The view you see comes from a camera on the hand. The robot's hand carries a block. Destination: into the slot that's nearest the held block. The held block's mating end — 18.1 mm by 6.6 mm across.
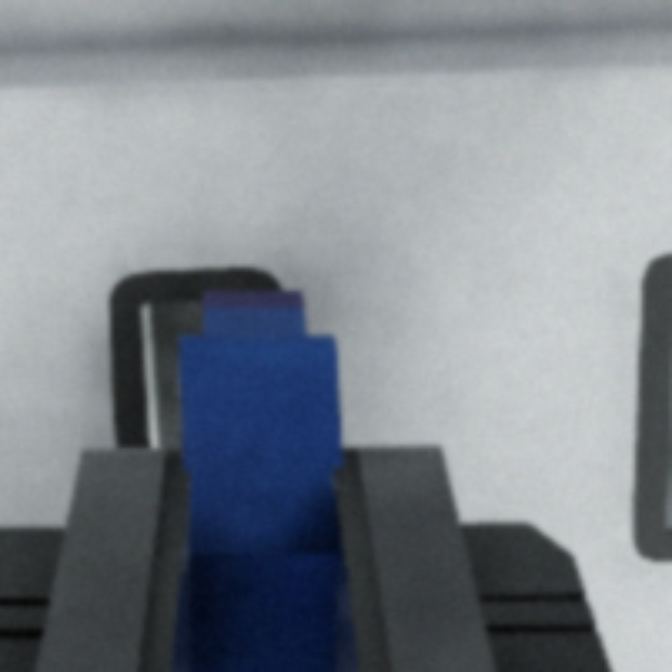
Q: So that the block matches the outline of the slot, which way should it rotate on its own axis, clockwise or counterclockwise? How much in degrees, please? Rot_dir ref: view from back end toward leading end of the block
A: counterclockwise, 2.1 deg
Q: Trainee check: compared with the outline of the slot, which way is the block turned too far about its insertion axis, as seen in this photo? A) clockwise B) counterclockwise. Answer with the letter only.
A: A
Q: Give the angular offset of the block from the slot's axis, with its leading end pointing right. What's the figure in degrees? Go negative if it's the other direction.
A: -0.8
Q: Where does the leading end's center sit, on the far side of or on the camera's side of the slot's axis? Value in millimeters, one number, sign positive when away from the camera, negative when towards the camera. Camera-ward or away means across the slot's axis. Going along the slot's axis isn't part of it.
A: -4.1
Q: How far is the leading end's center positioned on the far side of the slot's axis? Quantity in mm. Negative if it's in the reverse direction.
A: -4.1
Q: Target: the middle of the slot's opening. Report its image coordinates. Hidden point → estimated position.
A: x=203, y=431
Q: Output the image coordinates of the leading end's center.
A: x=252, y=413
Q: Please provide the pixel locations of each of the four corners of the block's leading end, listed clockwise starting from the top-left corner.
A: x=201, y=290, x=303, y=288, x=300, y=530, x=204, y=532
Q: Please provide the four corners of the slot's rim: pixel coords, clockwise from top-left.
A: x=139, y=302, x=252, y=298, x=263, y=552, x=155, y=556
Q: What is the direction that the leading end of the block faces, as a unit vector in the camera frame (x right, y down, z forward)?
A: [-0.02, -0.50, 0.87]
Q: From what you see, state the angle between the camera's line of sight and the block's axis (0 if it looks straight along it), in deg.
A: 27.0 deg
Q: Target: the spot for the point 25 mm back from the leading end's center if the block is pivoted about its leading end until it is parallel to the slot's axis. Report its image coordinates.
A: x=257, y=608
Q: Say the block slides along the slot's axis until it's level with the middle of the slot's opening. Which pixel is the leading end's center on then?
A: x=251, y=377
